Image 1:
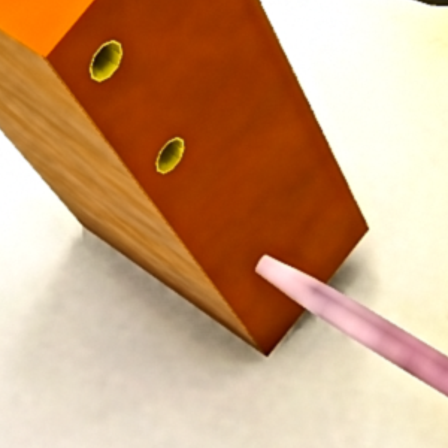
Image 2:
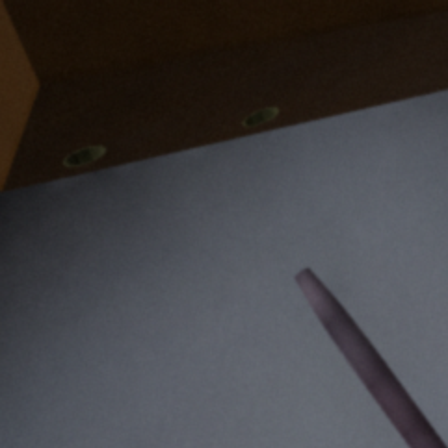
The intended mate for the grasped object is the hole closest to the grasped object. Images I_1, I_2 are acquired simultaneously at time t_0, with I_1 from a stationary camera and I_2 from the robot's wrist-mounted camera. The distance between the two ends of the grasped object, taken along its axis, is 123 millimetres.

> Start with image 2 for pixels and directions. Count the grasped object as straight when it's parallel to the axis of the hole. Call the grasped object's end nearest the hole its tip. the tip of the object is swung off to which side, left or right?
left
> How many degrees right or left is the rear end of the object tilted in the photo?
11° right.
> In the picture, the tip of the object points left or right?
left
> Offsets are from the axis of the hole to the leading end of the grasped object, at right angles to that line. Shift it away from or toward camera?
Toward
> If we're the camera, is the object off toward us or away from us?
away from us
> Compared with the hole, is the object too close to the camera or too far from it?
Too far
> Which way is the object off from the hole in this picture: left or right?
left
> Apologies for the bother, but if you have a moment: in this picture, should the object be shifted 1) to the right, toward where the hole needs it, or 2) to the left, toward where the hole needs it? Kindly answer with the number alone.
1
